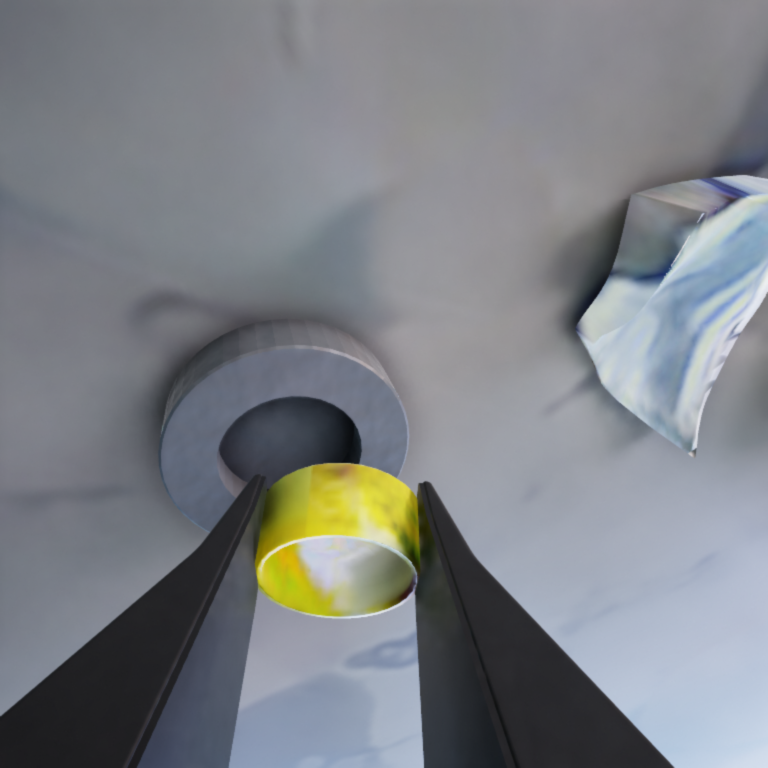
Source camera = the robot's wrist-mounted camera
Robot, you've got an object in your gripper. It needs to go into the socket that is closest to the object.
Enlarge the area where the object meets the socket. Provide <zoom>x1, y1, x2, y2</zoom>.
<zoom>170, 280, 580, 690</zoom>
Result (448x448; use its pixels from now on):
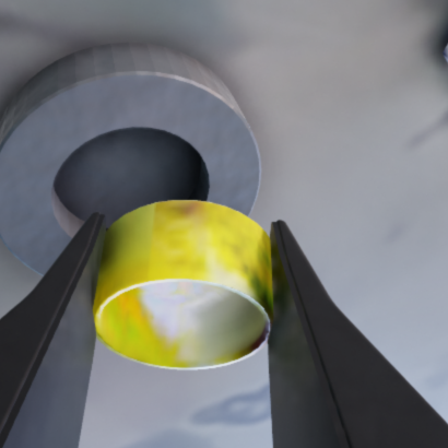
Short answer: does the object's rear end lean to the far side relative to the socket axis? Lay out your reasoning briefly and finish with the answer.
If it were straight, the object would be seen about 45° from end-on
It's seen about 55° from end-on
Its rear end leans 55 - 45 = 10° to the far side, so its leading end points to the near side
Answer: yes
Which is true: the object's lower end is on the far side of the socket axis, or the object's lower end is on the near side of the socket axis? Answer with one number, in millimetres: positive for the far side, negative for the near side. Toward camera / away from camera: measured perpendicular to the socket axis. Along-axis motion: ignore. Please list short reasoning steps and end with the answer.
Leading end at [188, 253], socket at [133, 194]
Gap along the axis ≈ 29.4 mm
Pushed straight in, it lands at [167, 177]
Its miss has a component of 8.8 px to the near side
Scale that way ≈ 2.98 px/mm
Offset = 8.8 / 2.98 = 3.0 mm
Answer: -3.0
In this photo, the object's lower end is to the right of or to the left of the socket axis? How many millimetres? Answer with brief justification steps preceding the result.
Leading end at [188, 253], socket at [133, 194]
Gap along the axis ≈ 29.4 mm
Pushed straight in, it lands at [167, 177]
Its miss has a component of 37.2 px right
Scale that way ≈ 3.79 px/mm
Offset = 37.2 / 3.79 = 9.8 mm
Answer: right, 9.8 mm
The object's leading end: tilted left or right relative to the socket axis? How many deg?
right, 15 degrees
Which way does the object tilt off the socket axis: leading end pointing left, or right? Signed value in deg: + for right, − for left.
+15
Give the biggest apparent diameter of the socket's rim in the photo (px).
159 px
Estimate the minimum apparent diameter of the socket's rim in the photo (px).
124 px
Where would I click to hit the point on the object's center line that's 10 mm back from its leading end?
[185, 293]
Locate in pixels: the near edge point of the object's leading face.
[173, 196]
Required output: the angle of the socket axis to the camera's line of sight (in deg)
38 degrees
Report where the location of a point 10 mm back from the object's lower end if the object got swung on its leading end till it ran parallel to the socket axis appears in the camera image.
[197, 286]
